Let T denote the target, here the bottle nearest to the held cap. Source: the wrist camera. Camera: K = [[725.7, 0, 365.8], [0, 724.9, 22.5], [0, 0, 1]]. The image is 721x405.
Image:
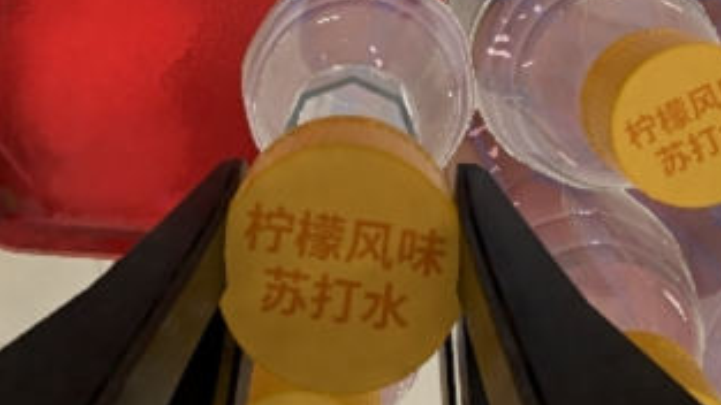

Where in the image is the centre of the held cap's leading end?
(345, 224)

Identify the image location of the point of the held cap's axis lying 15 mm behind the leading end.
(341, 260)

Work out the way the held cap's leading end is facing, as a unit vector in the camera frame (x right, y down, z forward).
[0.00, -0.01, 1.00]

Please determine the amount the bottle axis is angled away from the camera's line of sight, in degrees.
15.3°

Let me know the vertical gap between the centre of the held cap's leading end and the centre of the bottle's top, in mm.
29.0 mm

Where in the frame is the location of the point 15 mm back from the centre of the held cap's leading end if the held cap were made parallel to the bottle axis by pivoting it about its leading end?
(339, 270)

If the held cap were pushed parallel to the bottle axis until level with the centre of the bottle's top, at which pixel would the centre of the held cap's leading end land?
(352, 165)

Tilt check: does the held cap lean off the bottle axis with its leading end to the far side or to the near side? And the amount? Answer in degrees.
Far side, 4.8°

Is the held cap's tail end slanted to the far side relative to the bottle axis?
No

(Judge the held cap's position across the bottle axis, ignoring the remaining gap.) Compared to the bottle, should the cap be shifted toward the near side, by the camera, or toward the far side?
Toward the near side, 3.5 mm.

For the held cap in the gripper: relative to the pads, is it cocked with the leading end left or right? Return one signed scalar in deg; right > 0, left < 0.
-0.9

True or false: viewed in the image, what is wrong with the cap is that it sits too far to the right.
True

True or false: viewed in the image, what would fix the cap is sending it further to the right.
False
